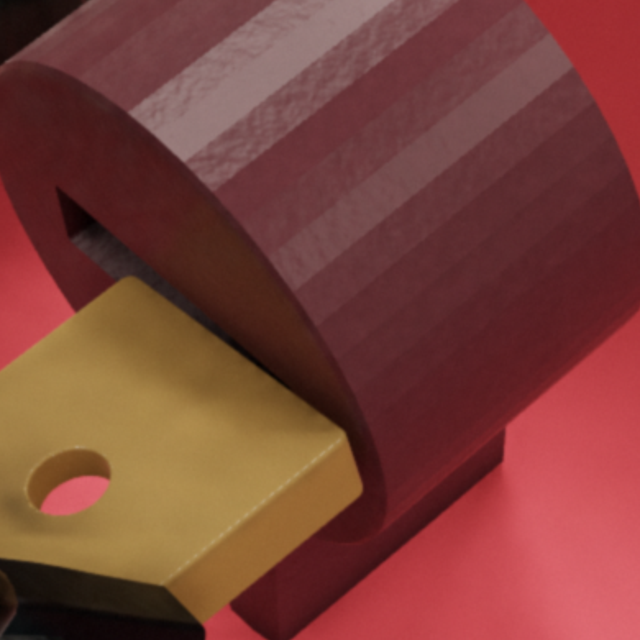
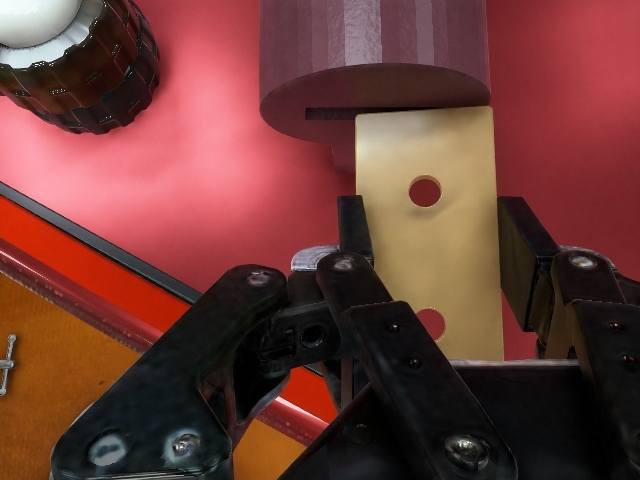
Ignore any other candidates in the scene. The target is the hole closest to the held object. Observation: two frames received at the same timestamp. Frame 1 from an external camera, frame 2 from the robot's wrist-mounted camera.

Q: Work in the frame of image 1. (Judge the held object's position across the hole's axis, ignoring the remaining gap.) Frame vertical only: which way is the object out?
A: Toward the bottom

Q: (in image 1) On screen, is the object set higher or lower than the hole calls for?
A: lower

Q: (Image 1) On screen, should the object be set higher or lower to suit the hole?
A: higher

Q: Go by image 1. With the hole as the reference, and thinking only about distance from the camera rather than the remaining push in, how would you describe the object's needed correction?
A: Further from the camera
